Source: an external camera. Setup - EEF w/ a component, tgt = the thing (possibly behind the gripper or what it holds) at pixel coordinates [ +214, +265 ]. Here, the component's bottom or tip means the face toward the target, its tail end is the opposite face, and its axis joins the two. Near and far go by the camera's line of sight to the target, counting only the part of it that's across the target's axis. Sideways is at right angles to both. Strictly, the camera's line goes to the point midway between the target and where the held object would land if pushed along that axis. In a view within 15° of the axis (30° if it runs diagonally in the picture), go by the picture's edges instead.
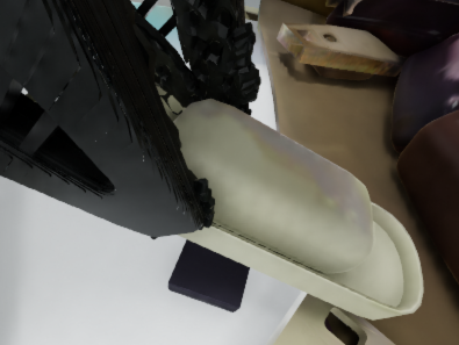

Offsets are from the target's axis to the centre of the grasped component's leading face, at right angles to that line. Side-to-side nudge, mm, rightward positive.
3 mm

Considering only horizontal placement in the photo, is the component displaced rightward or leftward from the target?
It's displaced leftward.

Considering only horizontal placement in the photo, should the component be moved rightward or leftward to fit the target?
It should be moved rightward.

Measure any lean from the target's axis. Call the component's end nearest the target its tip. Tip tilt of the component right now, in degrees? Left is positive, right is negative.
+6.3°

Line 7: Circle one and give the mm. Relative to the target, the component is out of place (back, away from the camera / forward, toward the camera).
Back, away from the camera, 4 mm
